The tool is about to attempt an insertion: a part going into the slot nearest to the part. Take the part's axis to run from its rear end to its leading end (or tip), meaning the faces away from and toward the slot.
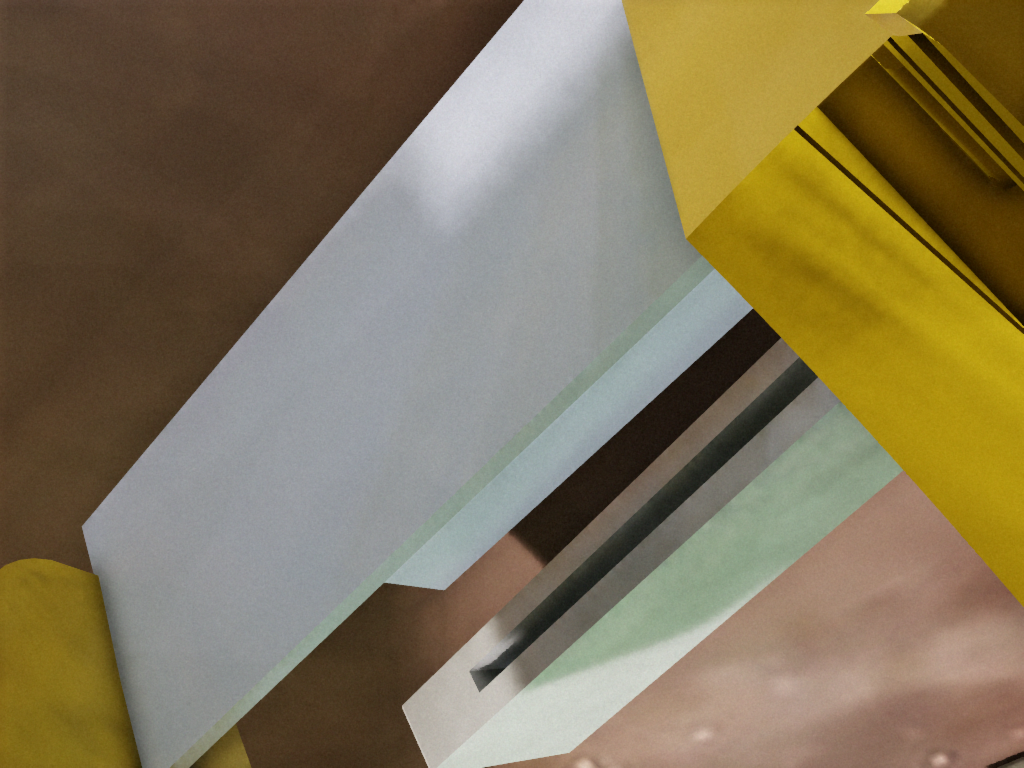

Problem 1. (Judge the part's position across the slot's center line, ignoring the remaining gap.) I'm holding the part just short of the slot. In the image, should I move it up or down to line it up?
down
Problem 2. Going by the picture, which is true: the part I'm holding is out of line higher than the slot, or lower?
higher
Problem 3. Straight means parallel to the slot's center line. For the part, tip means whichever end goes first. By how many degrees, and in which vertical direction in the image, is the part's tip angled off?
4° down
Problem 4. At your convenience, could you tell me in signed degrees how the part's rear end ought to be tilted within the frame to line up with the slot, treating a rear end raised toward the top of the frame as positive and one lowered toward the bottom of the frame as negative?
-4°
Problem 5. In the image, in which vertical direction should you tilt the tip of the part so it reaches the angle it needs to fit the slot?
Up
